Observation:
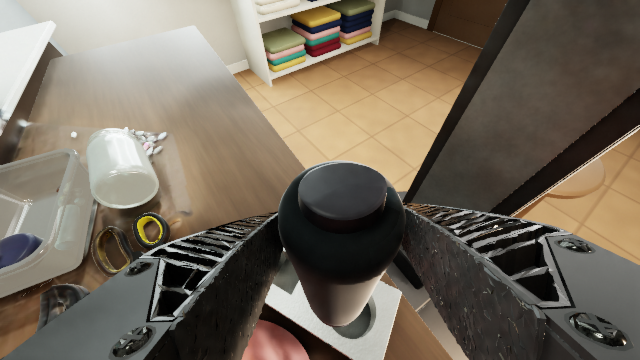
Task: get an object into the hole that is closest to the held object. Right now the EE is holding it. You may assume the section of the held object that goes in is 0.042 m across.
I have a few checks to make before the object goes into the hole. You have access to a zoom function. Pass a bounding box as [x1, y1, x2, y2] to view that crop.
[220, 120, 460, 360]
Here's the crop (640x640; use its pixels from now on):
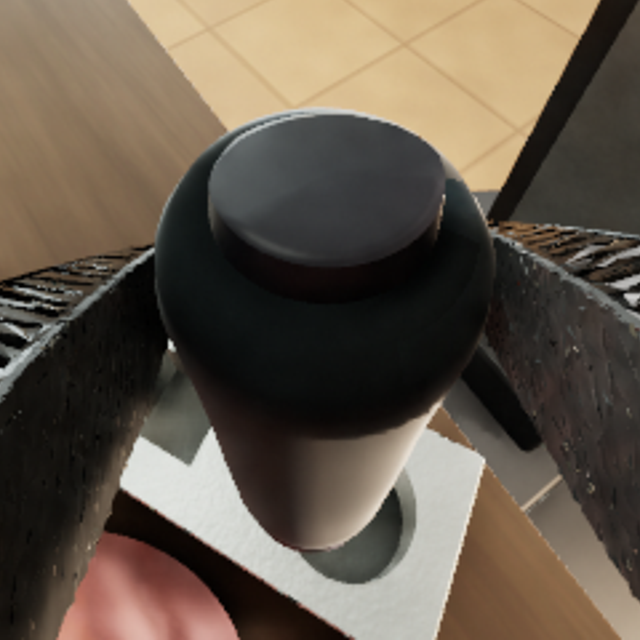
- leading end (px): (309, 478)
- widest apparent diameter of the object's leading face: 142 px
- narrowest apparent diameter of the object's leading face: 128 px
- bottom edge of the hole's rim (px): (355, 584)
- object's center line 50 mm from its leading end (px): (312, 414)
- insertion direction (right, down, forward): [0.03, 0.60, 0.80]
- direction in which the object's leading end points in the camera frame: [0.04, 0.69, 0.73]
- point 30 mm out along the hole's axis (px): (358, 488)
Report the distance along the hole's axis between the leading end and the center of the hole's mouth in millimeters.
Hard to tell from nearly end-on: roughly 9 to 32 mm. A look from the side would help.
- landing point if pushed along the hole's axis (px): (306, 490)
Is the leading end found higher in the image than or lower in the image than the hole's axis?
higher
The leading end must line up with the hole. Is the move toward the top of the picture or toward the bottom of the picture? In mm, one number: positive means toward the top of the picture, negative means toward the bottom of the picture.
-3.2
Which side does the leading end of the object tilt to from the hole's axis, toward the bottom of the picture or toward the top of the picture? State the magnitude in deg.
down, 7 degrees
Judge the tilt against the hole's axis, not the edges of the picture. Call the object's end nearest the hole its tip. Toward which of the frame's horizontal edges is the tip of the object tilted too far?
Toward the bottom edge
